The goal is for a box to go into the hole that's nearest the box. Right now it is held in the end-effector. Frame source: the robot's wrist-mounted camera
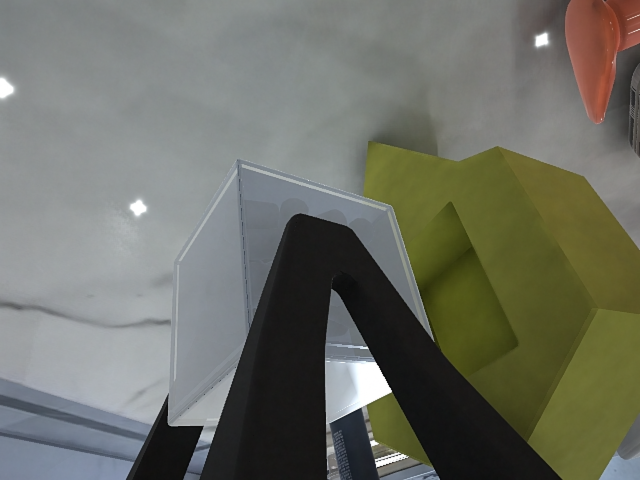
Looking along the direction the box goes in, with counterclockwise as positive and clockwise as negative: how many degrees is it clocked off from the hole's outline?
-4°
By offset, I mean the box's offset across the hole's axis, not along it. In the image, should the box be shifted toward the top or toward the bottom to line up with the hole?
Toward the top
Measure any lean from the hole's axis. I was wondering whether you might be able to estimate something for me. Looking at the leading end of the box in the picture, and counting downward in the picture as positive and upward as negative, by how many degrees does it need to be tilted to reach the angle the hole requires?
-2°
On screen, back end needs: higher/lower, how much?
Lower, 2°
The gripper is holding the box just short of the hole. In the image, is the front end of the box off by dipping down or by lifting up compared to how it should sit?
down
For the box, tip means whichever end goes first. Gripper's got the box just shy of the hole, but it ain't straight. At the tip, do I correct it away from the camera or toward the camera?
Toward
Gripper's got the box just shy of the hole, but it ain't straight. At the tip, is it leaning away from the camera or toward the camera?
Away
